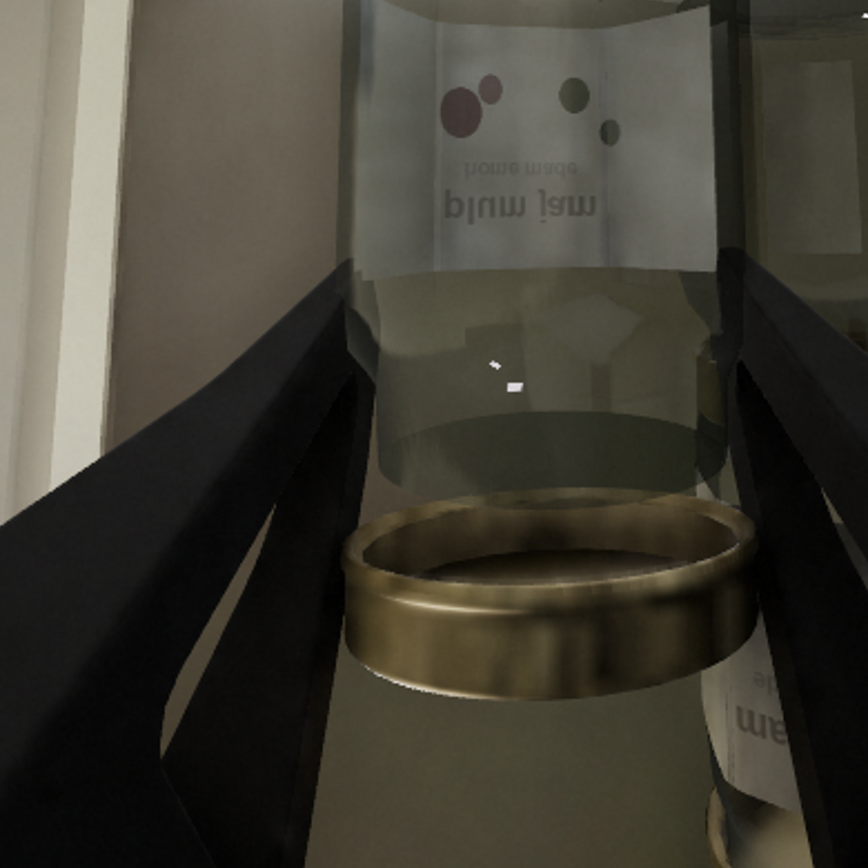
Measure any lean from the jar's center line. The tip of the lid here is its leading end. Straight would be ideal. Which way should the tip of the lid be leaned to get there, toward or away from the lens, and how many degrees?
Toward the lens, 7°

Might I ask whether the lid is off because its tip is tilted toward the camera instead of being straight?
No
